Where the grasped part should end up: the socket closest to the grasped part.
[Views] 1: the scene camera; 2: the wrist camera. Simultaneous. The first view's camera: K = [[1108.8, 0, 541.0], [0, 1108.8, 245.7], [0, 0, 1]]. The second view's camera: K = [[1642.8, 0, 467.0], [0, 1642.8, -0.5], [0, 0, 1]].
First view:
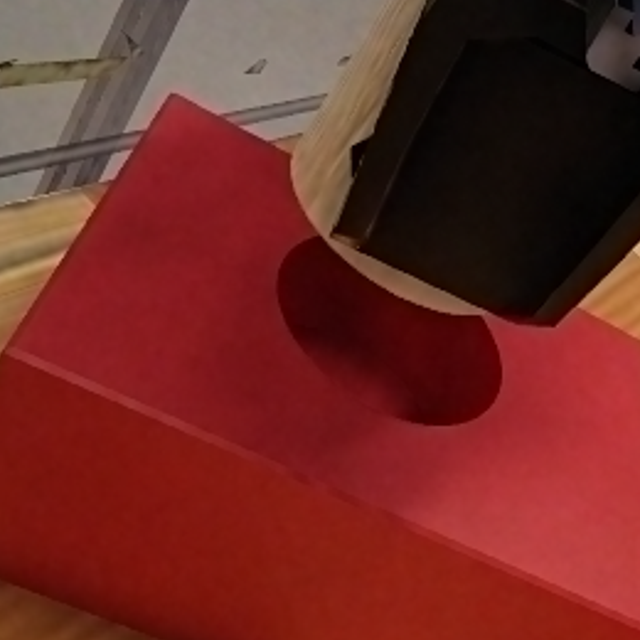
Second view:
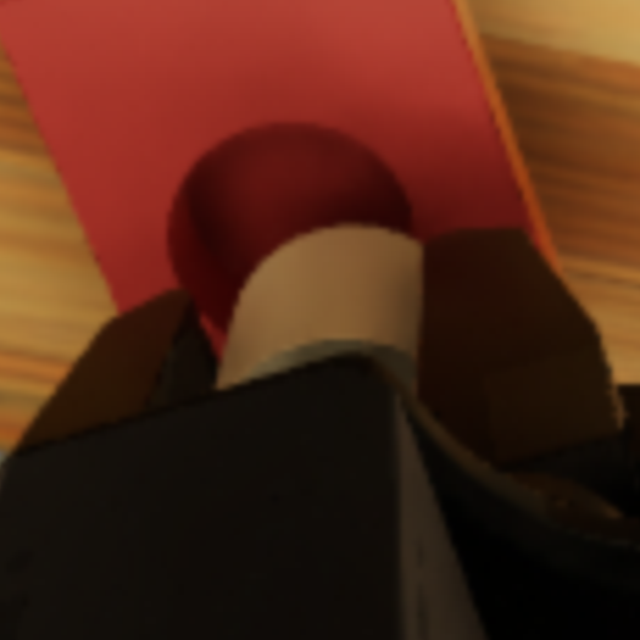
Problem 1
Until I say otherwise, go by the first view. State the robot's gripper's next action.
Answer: Move the grasped part 0.006 m right and 0.008 m to the far side. Then guide it straight in.
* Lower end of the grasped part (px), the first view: (409, 219)
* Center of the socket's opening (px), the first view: (394, 324)
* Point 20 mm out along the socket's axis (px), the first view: (479, 207)
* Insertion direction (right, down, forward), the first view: [-0.54, 0.69, 0.47]
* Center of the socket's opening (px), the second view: (291, 239)
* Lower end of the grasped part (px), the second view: (354, 338)
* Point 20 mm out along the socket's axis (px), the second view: (280, 308)
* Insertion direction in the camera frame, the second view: [-0.04, -0.25, 0.97]
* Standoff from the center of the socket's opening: 0.018 m
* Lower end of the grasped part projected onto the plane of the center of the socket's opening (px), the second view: (357, 273)
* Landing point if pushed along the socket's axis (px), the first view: (332, 329)

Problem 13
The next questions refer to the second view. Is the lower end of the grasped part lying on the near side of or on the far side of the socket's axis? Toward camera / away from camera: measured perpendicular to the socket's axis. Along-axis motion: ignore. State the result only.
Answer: Far side

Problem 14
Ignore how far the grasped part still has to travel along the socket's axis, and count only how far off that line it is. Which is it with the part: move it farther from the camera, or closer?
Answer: Move it closer to the camera, 4 mm.
